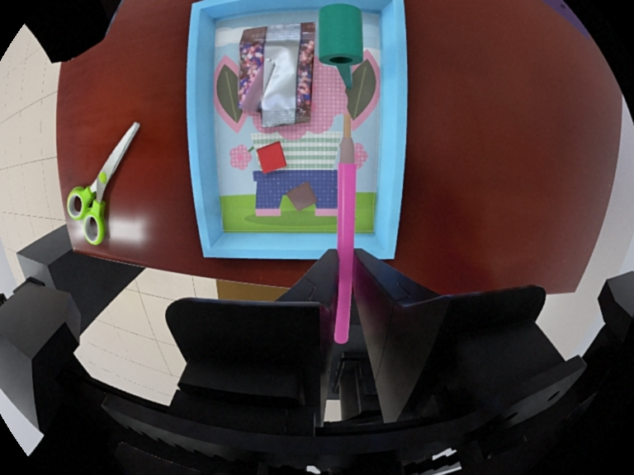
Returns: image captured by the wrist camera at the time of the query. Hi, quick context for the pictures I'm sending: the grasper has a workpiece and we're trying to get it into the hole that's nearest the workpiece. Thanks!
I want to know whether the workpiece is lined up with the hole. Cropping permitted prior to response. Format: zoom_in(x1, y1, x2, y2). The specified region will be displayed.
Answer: zoom_in(250, 30, 430, 210)
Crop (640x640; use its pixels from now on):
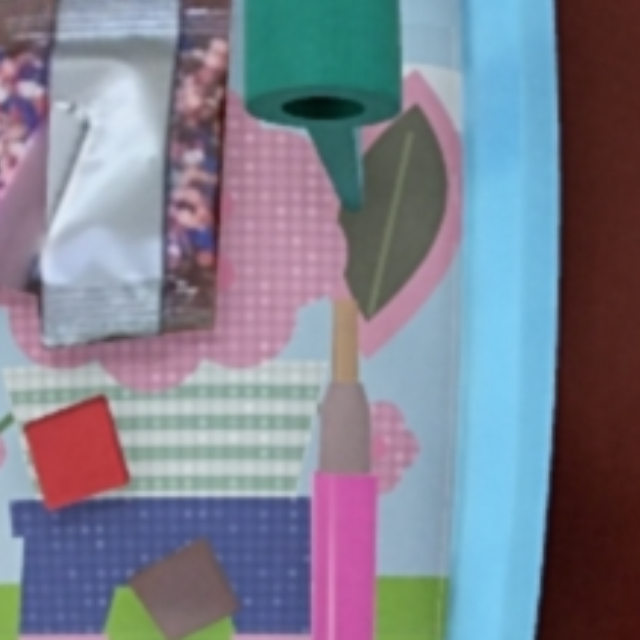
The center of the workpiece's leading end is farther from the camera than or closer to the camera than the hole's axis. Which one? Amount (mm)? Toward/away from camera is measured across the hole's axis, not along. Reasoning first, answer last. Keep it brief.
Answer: Leading end at [344, 300], hole at [323, 108]
Gap along the axis ≈ 22.9 mm
Pushed straight in, it lands at [344, 102]
Its miss has a component of 6.8 px closer to the camera
Scale that way ≈ 2.61 px/mm
Offset = 6.8 / 2.61 = 2.6 mm
Final answer: 2.6 mm closer
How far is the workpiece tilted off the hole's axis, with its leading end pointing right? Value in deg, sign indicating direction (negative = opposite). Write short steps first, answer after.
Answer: Leading end at [344, 300]
30 mm back along its center line: [343, 571]
If it were straight, that would be at [340, 569]
The difference has a component of 3.6 px right
At about 8.98 px/mm, that's 3.6 / 8.98 = 0.4 mm
Its back end leans asin(0.4 / 30) = 1° that way, so its leading end points left
Final answer: -1
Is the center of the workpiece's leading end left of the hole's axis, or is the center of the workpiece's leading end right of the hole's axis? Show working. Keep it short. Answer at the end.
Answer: Leading end at [344, 300], hole at [323, 108]
Gap along the axis ≈ 22.9 mm
Pushed straight in, it lands at [344, 102]
Its miss has a component of 21.0 px right
Scale that way ≈ 9.32 px/mm
Offset = 21.0 / 9.32 = 2.3 mm
Final answer: right
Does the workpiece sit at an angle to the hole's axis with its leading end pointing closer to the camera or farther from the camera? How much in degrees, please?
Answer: 1 degree farther
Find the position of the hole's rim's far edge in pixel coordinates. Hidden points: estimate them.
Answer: [323, 120]
